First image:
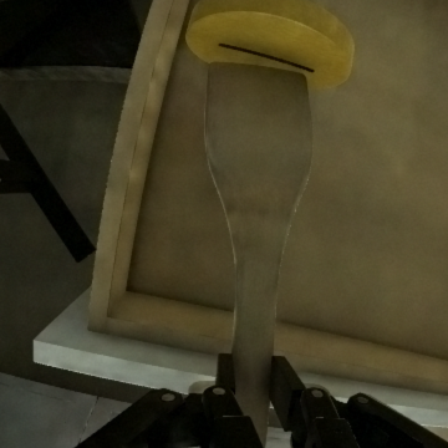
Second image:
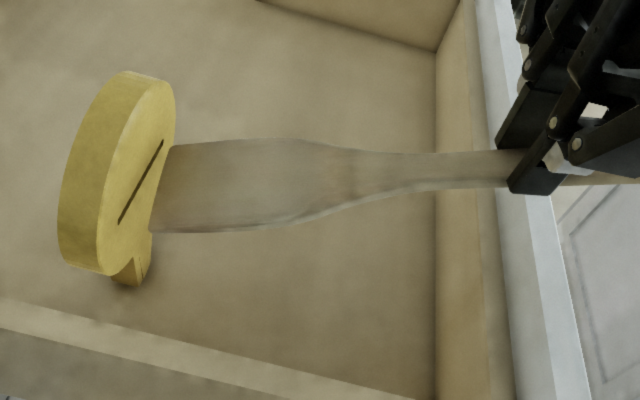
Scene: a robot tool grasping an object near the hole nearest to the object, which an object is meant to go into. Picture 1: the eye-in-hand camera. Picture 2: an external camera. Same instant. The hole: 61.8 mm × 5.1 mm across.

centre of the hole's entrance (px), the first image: (267, 56)
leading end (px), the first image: (258, 65)
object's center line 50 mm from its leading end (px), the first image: (259, 131)
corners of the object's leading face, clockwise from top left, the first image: (213, 59), (302, 71), (300, 74), (213, 62)
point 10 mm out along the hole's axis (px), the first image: (264, 69)
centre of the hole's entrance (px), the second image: (142, 178)
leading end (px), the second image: (157, 187)
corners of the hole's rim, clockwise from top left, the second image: (163, 137), (163, 143), (117, 227), (117, 220)
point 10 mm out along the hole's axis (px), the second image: (161, 184)
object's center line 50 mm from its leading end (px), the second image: (255, 181)
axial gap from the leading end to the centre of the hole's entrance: 9.8 mm
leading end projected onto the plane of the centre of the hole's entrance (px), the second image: (139, 181)
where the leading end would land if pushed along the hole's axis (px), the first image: (261, 53)
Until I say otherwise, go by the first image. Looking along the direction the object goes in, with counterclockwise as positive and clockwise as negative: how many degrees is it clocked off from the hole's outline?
2°
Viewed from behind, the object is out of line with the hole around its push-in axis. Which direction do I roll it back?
Clockwise
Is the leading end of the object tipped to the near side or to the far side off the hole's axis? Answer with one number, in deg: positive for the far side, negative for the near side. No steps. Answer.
17
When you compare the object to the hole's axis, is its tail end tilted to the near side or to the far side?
near side
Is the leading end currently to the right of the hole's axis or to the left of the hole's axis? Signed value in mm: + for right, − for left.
-4.1
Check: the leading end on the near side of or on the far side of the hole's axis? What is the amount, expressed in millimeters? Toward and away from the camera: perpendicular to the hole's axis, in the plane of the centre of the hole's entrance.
near side, 2.7 mm
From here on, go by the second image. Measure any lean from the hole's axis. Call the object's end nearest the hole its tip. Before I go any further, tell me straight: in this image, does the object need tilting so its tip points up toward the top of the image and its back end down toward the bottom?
Yes
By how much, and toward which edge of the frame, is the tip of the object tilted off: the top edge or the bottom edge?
18° toward the bottom edge
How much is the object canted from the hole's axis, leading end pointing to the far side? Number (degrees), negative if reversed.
8
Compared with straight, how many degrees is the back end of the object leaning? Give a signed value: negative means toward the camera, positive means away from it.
-8°
